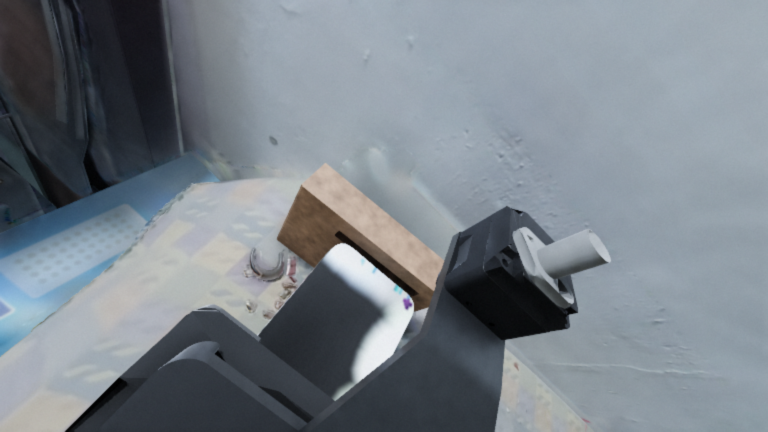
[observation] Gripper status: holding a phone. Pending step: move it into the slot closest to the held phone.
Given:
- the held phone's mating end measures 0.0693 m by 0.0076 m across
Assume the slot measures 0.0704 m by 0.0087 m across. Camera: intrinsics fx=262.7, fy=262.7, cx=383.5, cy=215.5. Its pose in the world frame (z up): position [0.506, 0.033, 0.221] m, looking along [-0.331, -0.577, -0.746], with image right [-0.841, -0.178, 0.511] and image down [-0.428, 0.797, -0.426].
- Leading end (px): (378,271)
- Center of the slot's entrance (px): (377,264)
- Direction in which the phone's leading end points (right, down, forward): [0.50, -0.66, 0.55]
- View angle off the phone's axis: 67 degrees
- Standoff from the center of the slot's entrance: 3 mm
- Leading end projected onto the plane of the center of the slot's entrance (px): (380,268)
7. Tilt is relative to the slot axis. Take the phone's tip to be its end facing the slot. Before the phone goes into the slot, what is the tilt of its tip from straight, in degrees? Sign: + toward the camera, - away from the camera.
+6°
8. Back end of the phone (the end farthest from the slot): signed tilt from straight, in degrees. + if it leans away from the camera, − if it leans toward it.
6°
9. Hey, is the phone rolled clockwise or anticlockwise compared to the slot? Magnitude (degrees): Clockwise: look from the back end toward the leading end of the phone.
0 degrees
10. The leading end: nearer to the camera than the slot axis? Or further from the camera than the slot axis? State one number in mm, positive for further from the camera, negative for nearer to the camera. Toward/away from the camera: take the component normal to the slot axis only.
2
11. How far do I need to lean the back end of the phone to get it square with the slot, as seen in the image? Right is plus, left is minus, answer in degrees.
4°
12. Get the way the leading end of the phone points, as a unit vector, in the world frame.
[-0.32, -0.94, 0.13]
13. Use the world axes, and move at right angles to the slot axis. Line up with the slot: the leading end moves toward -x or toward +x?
+x
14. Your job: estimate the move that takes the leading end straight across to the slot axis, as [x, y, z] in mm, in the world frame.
[3.4, -1.0, 0.7]
